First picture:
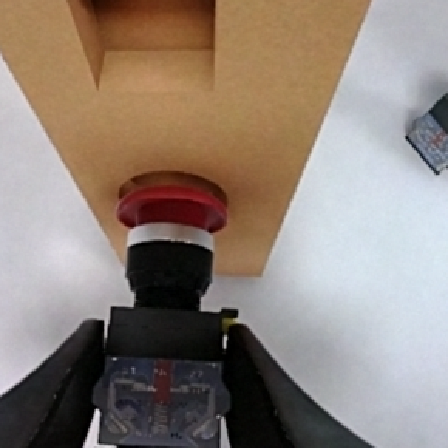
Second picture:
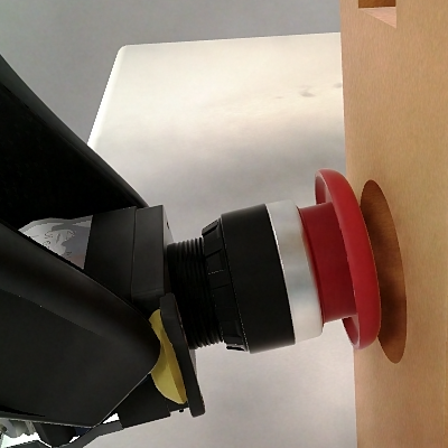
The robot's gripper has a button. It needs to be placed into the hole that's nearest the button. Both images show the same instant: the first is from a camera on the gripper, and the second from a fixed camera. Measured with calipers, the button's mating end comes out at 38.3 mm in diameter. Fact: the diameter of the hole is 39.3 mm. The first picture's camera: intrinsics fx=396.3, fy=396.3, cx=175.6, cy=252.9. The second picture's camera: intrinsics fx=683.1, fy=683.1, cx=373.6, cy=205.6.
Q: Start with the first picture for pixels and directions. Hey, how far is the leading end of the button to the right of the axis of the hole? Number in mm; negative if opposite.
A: 0

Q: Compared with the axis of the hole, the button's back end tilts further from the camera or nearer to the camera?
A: further

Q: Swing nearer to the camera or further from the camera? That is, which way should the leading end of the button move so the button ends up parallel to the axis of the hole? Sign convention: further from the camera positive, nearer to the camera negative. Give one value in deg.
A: 5.4

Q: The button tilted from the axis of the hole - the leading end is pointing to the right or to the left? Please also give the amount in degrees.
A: 1.2 degrees left

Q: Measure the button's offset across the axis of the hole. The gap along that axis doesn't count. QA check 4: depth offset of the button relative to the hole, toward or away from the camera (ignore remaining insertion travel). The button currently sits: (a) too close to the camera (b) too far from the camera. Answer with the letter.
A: a

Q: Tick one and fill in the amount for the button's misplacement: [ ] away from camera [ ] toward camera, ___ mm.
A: Toward camera, 5 mm
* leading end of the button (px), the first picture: [172, 204]
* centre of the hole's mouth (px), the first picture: [173, 201]
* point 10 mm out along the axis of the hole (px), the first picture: [170, 226]
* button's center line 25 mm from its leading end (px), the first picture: [168, 274]
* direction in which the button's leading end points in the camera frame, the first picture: [0.05, -0.96, 0.28]
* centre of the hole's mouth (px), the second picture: [380, 270]
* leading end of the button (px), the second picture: [362, 253]
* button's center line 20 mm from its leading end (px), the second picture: [268, 274]
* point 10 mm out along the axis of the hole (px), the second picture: [334, 277]
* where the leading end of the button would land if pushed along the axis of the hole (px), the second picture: [380, 250]
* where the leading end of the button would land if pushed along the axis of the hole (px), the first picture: [173, 194]

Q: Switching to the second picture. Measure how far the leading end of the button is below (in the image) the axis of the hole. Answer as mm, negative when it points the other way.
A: -4

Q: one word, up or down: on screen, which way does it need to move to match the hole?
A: down

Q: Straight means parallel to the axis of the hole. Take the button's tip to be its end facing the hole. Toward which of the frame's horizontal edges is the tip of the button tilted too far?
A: Toward the top edge

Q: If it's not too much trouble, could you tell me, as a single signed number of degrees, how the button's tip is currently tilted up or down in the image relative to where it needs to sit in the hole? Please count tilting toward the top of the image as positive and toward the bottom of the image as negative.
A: +5.1°

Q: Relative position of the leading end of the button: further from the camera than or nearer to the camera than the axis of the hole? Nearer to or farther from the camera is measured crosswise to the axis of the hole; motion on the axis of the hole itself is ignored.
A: nearer

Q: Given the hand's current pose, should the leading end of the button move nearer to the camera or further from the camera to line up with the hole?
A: further

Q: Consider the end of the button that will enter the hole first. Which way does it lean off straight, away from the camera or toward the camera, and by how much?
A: Toward the camera, 2.2°

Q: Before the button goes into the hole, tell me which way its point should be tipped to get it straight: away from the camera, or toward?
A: Away
